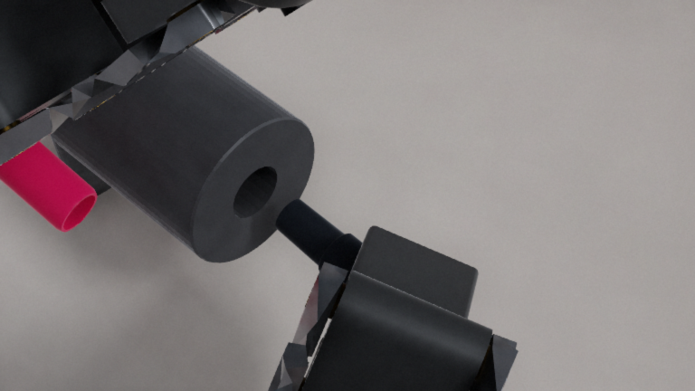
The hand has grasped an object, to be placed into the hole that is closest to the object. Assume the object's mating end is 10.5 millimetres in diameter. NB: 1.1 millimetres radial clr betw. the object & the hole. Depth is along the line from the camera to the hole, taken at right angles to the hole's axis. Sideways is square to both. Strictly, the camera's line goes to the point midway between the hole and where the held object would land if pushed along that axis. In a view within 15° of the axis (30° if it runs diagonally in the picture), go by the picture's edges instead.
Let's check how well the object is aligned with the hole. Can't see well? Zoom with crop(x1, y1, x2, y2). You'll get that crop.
crop(200, 110, 370, 280)
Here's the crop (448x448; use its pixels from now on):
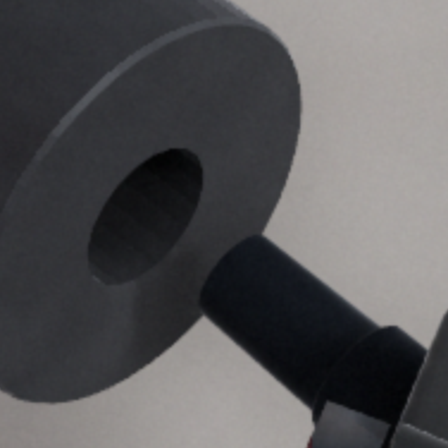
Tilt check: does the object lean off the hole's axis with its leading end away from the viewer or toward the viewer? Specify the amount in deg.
3.7° toward
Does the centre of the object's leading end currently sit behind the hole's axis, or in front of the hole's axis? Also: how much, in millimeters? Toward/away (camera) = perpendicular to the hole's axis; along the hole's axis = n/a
2.8 mm behind
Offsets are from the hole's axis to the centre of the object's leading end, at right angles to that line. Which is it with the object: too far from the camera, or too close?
Too far from the camera, 2.8 mm.
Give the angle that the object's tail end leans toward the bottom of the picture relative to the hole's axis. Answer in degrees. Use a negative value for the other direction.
2.6
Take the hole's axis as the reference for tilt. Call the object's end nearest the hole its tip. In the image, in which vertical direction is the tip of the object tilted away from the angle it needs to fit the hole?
Up
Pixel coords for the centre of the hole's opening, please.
[145, 217]
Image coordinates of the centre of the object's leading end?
[234, 275]
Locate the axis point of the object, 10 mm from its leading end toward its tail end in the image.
[323, 349]
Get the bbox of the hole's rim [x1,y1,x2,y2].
[87, 148, 202, 284]
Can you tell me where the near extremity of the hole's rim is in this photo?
[112, 192]
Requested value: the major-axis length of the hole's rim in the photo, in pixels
159
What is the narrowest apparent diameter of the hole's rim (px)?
81
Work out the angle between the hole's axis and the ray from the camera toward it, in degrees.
59.5
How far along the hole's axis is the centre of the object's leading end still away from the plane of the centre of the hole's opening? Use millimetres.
8.1 mm
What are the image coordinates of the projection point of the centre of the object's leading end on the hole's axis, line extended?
[216, 270]
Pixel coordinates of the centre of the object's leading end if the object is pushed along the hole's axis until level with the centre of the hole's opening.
[164, 222]
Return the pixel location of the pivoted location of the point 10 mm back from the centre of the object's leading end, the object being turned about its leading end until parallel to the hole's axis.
[323, 342]
